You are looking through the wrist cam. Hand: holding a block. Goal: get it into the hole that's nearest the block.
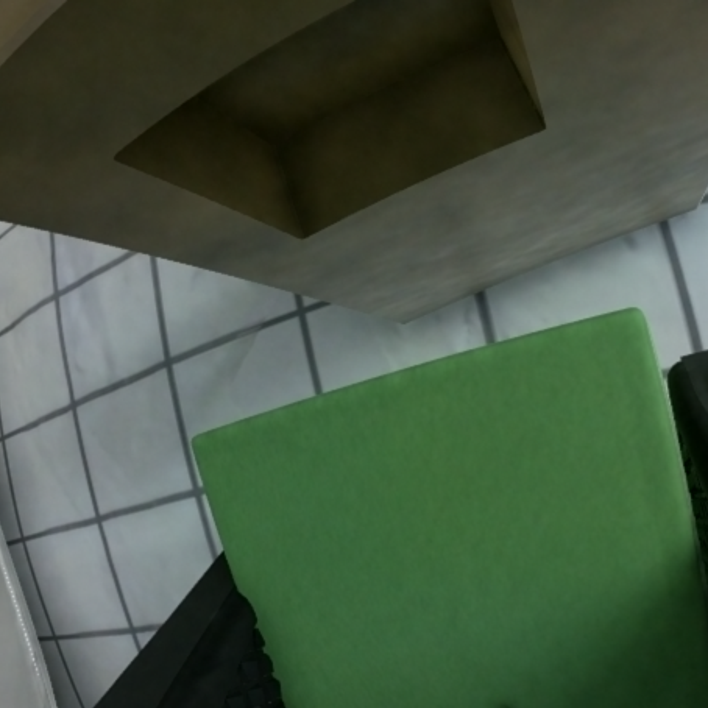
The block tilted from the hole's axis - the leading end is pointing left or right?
Right

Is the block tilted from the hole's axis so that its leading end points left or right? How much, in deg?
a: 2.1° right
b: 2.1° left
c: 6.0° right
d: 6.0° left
c

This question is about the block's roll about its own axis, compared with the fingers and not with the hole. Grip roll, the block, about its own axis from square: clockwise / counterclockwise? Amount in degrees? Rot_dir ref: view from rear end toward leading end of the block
Counterclockwise, 2.7°

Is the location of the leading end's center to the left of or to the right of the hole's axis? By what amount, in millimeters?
Right, 0.4 mm

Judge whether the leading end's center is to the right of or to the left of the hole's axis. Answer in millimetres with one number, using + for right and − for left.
+0.4

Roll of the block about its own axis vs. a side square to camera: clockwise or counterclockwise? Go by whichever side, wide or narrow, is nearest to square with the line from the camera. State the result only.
Counterclockwise

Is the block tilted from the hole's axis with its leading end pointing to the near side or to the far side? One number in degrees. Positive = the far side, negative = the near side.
-4.9

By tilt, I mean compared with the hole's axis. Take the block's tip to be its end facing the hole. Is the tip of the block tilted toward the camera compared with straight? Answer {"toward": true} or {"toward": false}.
{"toward": true}

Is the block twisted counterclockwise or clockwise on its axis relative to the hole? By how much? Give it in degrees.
Counterclockwise, 6.3°

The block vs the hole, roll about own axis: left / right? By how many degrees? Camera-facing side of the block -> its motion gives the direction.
Left, 6.3°
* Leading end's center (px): [459, 363]
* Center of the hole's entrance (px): [366, 128]
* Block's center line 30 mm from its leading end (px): [541, 665]
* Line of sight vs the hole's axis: 59.0°
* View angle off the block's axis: 87.9°

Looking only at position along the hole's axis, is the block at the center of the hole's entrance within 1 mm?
No
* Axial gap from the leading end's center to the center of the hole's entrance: 25.7 mm
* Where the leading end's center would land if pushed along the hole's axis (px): [369, 124]
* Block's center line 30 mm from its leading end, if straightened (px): [575, 666]
